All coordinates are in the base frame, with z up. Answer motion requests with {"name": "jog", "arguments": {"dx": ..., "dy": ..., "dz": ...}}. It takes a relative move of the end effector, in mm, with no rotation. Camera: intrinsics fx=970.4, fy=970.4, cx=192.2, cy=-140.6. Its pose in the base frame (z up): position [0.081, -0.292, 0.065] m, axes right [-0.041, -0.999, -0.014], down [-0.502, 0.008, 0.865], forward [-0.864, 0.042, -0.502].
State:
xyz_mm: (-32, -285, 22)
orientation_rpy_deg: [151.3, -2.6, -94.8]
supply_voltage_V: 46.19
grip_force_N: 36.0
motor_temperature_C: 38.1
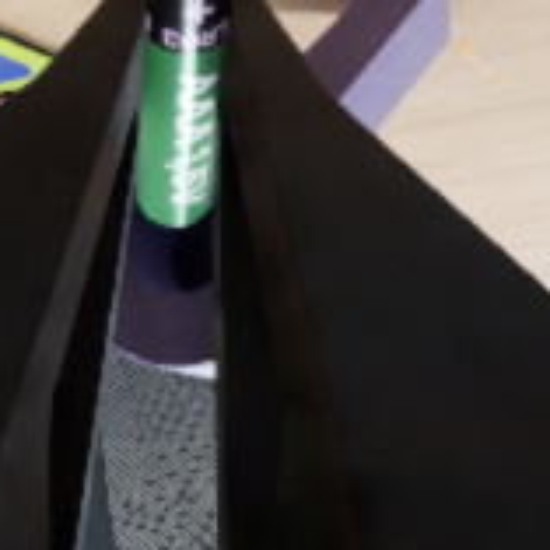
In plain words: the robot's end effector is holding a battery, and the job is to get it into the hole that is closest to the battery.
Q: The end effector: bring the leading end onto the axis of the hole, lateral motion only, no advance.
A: {"name": "jog", "arguments": {"dx": 0, "dy": 0, "dz": 4}}
